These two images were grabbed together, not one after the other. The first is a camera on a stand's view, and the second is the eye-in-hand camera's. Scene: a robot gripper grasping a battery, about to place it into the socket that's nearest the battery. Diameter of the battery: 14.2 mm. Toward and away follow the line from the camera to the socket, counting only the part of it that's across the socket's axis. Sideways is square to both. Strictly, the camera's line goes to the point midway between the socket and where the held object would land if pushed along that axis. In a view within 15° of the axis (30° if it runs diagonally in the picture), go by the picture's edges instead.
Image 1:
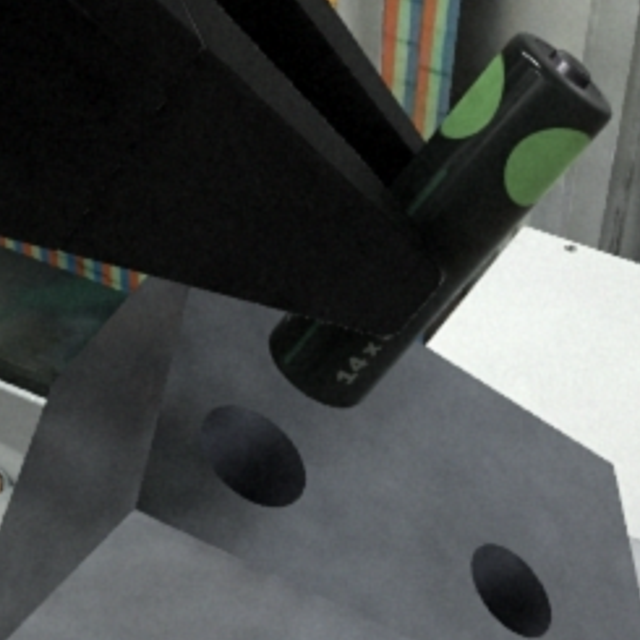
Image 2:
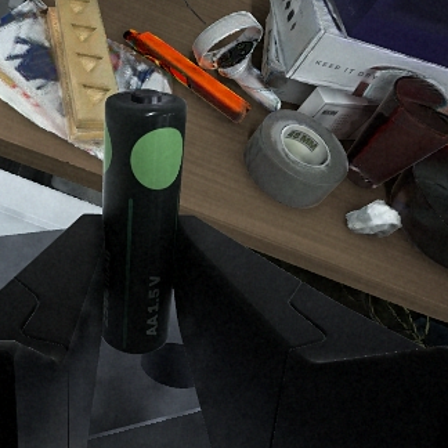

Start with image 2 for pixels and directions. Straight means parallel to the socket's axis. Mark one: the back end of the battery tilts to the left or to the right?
left

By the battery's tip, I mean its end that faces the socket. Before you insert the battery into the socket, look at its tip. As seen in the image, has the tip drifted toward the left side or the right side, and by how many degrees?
The right side, 2 degrees

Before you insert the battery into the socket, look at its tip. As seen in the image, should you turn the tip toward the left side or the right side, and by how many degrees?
The left side, 2 degrees

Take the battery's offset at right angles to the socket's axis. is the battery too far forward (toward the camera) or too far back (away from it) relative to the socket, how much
too far forward, 3.4 mm

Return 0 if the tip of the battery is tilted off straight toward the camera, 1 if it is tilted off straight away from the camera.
1

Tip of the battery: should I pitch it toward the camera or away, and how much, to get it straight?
Toward, 4°

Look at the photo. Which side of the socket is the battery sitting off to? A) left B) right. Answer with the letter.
A

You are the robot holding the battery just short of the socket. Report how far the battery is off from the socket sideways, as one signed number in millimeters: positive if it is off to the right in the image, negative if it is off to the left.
-9.2 mm

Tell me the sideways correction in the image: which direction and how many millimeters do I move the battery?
Right, 9.2 mm
